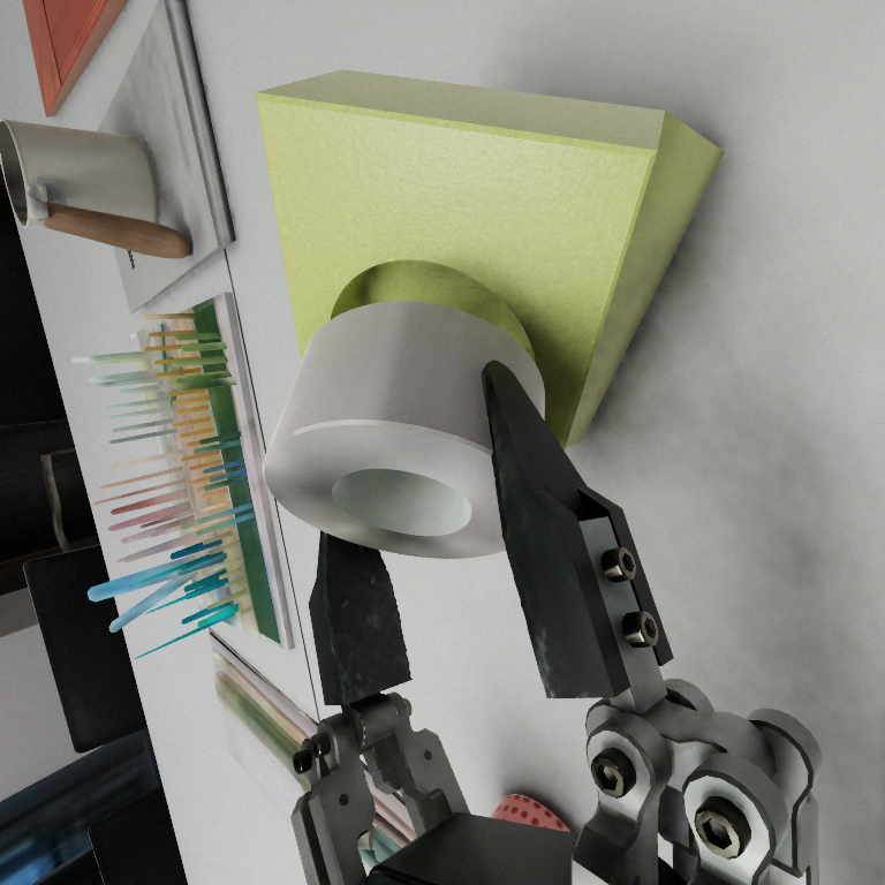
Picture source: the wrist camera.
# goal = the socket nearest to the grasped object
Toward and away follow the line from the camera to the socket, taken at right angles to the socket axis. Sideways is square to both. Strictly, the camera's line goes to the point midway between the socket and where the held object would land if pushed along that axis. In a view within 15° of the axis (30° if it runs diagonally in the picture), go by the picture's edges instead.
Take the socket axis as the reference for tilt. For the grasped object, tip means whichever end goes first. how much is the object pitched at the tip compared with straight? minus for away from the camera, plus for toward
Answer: +6°
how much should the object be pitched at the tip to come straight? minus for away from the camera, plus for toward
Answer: -6°
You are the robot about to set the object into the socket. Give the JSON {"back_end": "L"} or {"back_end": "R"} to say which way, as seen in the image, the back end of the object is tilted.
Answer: {"back_end": "R"}
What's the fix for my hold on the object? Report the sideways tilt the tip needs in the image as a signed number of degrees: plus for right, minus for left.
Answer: 17°
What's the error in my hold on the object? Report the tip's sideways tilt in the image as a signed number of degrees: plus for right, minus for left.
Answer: -17°
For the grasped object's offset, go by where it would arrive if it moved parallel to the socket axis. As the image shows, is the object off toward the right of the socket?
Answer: Yes
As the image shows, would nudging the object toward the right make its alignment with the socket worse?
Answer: Yes
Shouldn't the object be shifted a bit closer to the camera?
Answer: No
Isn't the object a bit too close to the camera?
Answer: Yes
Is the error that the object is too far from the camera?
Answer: No
